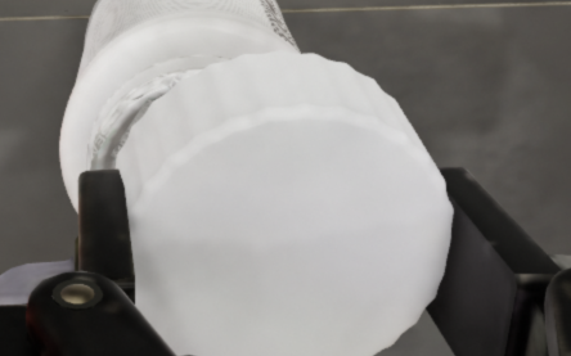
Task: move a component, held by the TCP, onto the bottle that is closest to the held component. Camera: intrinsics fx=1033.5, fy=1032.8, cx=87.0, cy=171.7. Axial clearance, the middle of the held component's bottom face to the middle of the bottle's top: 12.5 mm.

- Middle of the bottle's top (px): (200, 181)

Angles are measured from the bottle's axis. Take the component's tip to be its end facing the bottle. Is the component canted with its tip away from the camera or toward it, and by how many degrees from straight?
Tip toward the camera, 8.8°

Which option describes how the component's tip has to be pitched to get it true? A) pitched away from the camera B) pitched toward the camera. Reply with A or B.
A
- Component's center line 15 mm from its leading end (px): (282, 244)
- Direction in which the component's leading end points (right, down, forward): [-0.04, -0.49, 0.87]
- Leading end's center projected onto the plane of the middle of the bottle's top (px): (256, 167)

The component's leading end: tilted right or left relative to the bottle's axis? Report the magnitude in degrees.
Left, 3.6°

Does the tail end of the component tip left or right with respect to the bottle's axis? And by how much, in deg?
Right, 3.6°
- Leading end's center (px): (264, 194)
